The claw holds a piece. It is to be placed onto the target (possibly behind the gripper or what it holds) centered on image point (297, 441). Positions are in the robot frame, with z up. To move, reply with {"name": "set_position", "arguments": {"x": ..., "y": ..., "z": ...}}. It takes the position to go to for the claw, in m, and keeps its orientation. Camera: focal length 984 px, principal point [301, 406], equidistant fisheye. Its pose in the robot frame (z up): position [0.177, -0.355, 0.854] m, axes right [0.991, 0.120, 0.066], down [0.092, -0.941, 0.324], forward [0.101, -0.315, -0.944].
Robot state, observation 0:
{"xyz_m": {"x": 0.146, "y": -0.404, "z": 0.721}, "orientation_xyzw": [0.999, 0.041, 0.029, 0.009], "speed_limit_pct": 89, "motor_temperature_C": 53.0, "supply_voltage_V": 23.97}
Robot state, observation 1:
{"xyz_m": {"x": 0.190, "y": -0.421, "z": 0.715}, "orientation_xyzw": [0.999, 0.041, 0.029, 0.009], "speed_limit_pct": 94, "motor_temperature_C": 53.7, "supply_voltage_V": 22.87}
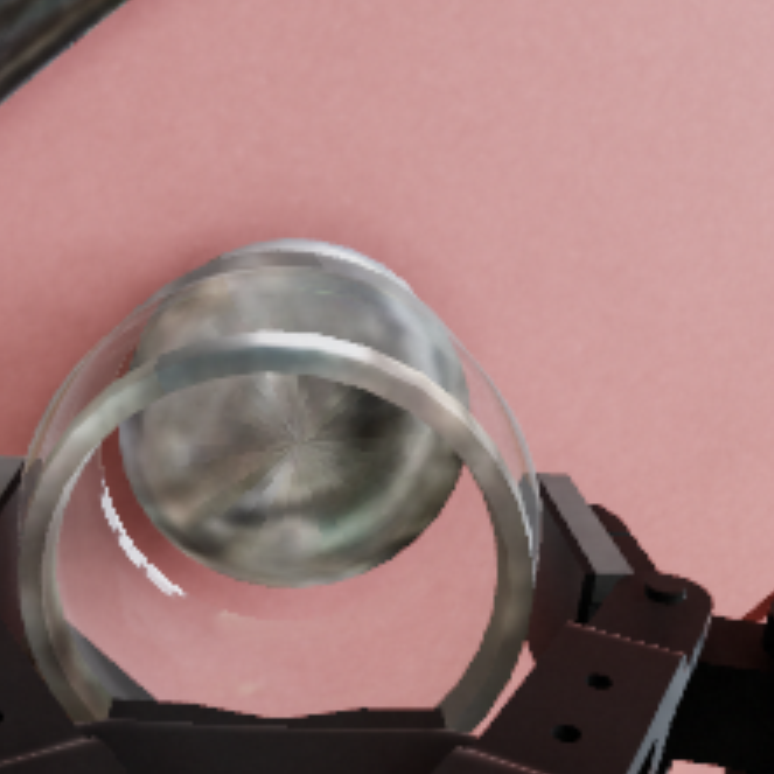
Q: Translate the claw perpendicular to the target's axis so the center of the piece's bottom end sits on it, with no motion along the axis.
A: {"name": "set_position", "arguments": {"x": 0.193, "y": -0.421, "z": 0.715}}
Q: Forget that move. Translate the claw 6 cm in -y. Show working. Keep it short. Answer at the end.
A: Now at {"x": 0.190, "y": -0.421, "z": 0.715}
Move by {"x": 0.000, "y": -0.060, "z": 0.000}
x: 0.190 + 0.000 = 0.190
y: -0.421 - 0.060 = -0.481
z: 0.715 + 0.000 = 0.715
So: {"name": "set_position", "arguments": {"x": 0.190, "y": -0.481, "z": 0.715}}
